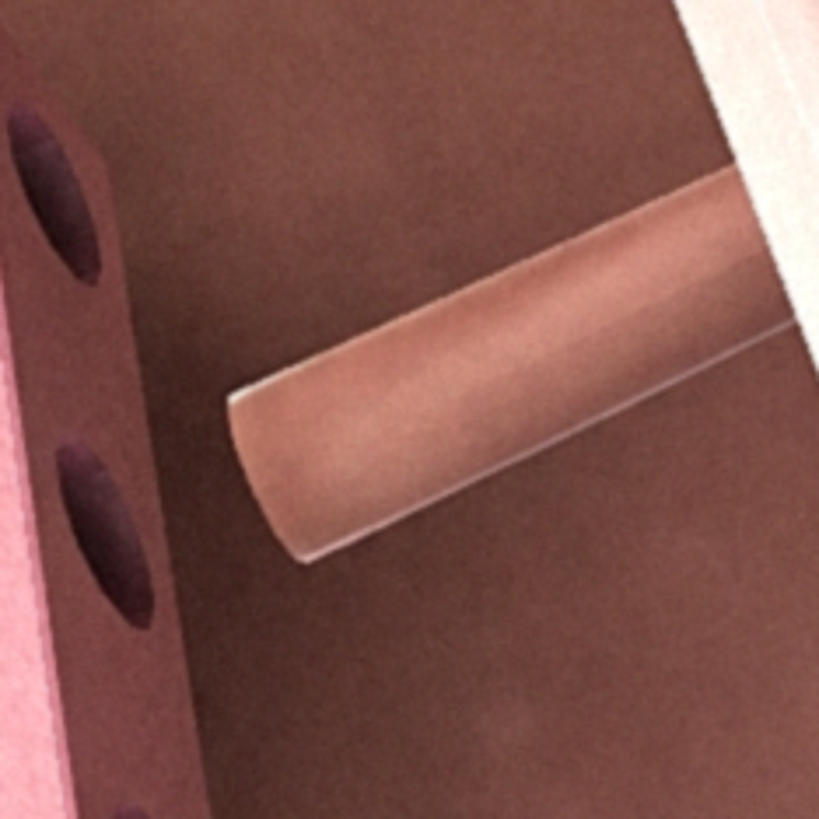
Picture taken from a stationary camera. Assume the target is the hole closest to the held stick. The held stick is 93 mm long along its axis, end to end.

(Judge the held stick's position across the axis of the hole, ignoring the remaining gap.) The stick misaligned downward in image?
Yes

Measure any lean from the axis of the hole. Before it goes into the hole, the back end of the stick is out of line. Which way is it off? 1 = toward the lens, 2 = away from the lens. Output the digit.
2

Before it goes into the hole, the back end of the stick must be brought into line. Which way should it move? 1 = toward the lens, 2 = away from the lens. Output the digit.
1

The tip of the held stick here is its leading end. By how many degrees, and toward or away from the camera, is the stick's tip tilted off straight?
2 degrees, toward the camera.

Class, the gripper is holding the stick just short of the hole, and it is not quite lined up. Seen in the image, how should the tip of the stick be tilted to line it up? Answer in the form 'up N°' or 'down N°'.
up 2°
